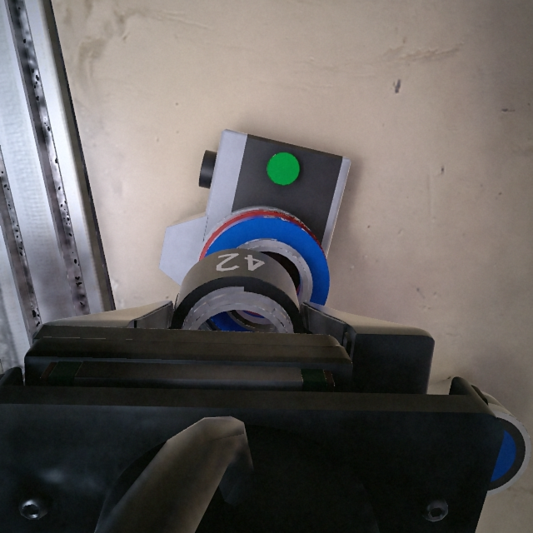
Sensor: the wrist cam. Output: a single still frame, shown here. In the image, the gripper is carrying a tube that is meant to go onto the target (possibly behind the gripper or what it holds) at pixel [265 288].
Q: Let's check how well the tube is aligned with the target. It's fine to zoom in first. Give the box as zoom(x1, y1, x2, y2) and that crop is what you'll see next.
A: zoom(130, 170, 390, 430)
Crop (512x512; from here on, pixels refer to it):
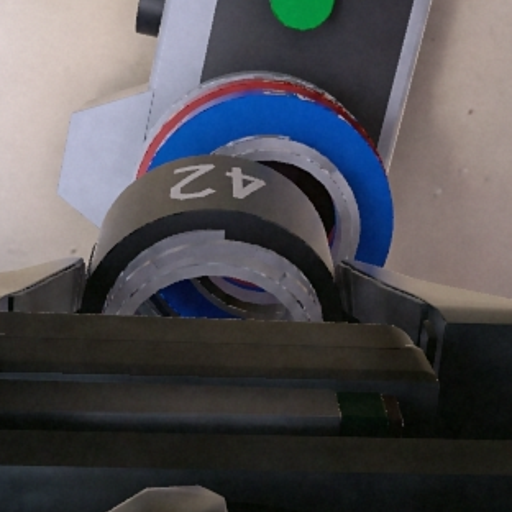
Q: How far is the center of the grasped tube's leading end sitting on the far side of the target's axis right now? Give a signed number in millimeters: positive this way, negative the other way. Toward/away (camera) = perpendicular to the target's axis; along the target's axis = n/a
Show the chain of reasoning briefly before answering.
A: Leading end at (212,260), target at (267,234)
Gap along the axis ≈ 7.2 mm
Pushed straight on, it lands at (213,251)
Its miss has a component of 13.7 px away from the camera
Scale that way ≈ 4.33 px/mm
Offset = 13.7 / 4.33 = 3.2 mm
=> +3.2
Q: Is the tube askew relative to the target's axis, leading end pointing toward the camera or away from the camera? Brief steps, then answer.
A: Leading end at (212,260)
20 mm back along its center line: (212,310)
If it were straight, that would be at (211,289)
The difference has a component of 21.6 px away from the camera
At about 4.88 px/mm, that's 21.6 / 4.88 = 4.4 mm
Its tail end leans asin(4.4 / 20) = 13° that way, so its leading end points toward the camera
=> Toward
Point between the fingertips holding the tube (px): (212,290)
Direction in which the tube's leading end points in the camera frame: [-0.05, -0.42, 0.91]
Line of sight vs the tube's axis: 29 deg
